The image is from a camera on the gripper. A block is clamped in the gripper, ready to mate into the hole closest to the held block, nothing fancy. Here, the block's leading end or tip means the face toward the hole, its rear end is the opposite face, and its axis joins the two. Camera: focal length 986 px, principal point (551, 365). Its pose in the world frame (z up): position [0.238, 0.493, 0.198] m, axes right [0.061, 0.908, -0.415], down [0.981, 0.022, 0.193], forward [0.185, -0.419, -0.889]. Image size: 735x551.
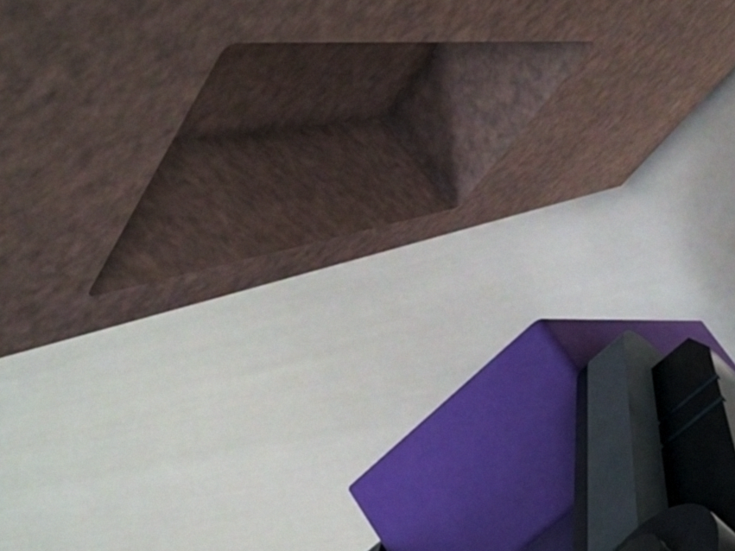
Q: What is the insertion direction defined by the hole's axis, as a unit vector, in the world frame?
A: [-0.77, -0.63, 0.00]

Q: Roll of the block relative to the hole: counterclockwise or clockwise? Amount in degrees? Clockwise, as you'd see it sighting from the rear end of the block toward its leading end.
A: Clockwise, 13 deg

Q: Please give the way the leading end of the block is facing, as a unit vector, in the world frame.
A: [-0.77, -0.63, -0.12]

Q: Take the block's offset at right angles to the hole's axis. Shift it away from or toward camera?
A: Toward

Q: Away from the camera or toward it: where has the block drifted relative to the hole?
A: Away from it

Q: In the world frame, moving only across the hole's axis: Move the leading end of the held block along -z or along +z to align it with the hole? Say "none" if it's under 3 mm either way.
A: +z

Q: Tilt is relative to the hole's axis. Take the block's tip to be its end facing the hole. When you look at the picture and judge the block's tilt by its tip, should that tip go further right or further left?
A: The tip should go further left.

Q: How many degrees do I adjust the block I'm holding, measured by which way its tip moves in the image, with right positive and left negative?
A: -3°

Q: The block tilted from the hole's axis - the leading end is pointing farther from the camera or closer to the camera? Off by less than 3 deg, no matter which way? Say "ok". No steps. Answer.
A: Farther

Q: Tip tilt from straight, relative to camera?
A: 6° away from the camera.

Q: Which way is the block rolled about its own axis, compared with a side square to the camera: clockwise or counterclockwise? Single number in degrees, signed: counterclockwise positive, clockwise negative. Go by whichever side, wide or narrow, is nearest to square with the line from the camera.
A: 22

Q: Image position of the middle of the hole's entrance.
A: (378, 150)

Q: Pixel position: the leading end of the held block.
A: (552, 390)

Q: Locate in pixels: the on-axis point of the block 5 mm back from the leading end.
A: (573, 419)

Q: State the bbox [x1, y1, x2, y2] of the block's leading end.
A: [343, 317, 702, 490]

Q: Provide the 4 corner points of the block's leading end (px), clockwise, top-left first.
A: (343, 490), (537, 317), (702, 319), (561, 435)

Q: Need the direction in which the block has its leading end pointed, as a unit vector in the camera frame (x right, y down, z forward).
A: [-0.57, -0.79, 0.23]

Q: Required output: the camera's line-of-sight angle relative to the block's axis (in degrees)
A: 78 deg

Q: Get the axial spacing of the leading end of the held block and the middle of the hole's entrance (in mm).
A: 31.4 mm

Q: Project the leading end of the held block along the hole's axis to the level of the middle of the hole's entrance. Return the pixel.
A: (415, 220)
